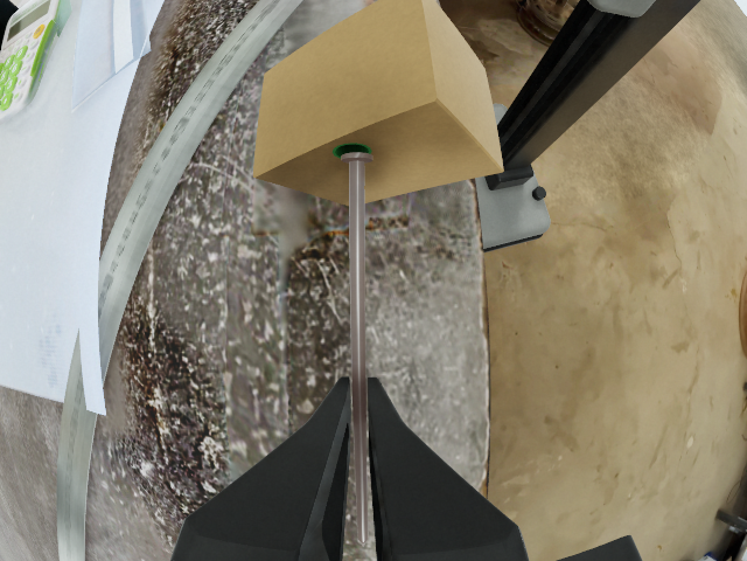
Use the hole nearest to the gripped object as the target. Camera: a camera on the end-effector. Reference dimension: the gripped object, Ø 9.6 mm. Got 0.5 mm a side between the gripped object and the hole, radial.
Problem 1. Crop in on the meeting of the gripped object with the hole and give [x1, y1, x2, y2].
[240, 100, 420, 280]
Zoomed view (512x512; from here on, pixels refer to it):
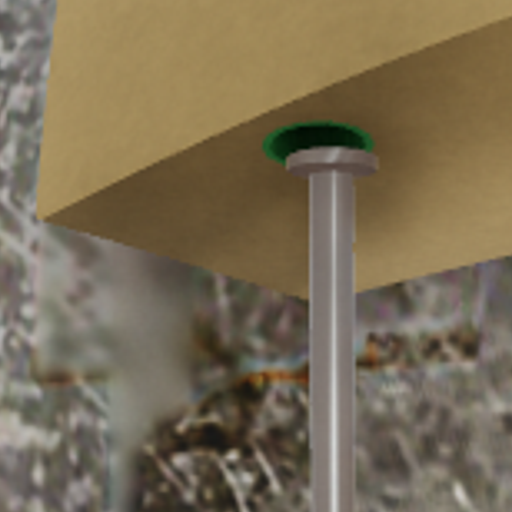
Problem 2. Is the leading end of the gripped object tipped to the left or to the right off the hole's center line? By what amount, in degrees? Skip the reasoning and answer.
right, 1°
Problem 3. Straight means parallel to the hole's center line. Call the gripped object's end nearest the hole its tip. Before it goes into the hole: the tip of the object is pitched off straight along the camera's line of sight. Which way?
Toward the lens
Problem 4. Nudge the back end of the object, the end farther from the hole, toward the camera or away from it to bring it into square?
Toward the camera
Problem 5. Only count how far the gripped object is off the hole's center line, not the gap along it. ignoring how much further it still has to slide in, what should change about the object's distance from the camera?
make it farther
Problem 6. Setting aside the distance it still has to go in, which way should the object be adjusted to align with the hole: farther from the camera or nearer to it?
Farther
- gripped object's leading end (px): (332, 148)
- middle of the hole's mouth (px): (318, 146)
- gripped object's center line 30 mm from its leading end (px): (332, 427)
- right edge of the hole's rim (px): (366, 145)
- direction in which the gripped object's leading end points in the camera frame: [0.00, -0.99, -0.14]
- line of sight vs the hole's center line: 64°
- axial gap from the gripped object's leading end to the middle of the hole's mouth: 1.2 mm
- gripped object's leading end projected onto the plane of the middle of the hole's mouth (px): (331, 138)
